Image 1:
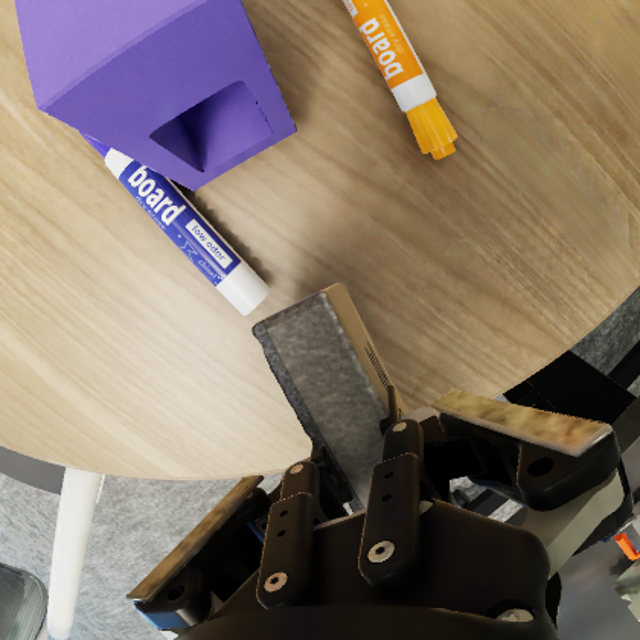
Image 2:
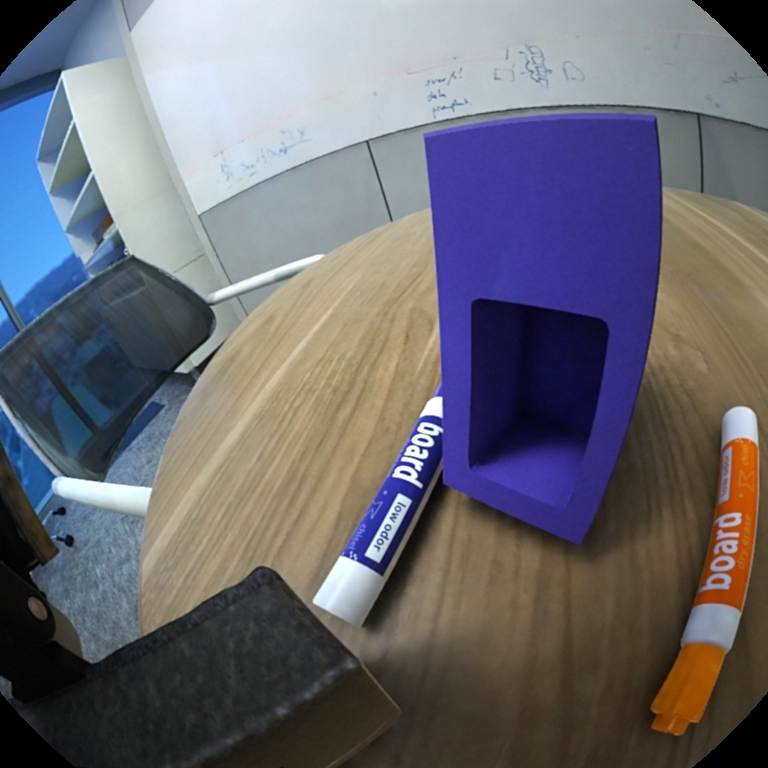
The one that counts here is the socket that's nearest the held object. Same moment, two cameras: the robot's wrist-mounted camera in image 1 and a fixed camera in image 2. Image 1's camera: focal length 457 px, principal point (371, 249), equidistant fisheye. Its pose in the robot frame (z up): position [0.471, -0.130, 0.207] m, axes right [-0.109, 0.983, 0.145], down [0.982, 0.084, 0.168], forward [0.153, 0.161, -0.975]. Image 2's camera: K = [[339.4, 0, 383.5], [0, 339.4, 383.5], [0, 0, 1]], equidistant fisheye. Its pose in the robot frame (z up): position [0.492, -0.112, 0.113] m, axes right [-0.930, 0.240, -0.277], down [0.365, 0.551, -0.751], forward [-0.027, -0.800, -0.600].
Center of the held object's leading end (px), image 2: (344, 653)

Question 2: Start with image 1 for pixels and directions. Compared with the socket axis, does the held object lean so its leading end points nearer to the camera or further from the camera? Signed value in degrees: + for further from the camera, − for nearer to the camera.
-1

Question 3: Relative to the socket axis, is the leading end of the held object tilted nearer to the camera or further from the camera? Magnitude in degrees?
Nearer, 1°

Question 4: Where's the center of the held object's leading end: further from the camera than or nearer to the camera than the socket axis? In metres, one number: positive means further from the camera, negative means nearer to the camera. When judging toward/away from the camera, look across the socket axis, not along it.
0.0346
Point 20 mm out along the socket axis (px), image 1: (244, 183)
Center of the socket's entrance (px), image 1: (219, 133)
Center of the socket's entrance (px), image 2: (527, 413)
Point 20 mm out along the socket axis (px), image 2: (488, 460)
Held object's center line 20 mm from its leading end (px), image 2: (276, 702)
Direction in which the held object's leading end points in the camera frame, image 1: [-0.44, -0.90, 0.03]

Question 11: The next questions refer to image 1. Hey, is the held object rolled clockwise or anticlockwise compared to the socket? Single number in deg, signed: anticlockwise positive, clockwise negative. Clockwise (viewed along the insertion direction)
5
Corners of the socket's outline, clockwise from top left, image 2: (469, 296), (612, 320), (566, 511), (467, 470)
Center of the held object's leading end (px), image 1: (300, 300)
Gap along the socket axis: 0.0614 m

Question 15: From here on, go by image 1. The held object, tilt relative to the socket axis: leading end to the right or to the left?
Right

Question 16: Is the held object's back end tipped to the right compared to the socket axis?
No

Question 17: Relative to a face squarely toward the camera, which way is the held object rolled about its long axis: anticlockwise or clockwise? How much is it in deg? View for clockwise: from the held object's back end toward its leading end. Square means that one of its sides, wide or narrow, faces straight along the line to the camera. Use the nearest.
Anticlockwise, 13°
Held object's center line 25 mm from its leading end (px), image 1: (329, 357)
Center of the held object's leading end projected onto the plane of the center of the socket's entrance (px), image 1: (229, 166)
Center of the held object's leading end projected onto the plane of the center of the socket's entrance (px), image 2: (492, 499)
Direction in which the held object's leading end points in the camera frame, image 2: [0.71, -0.40, 0.58]
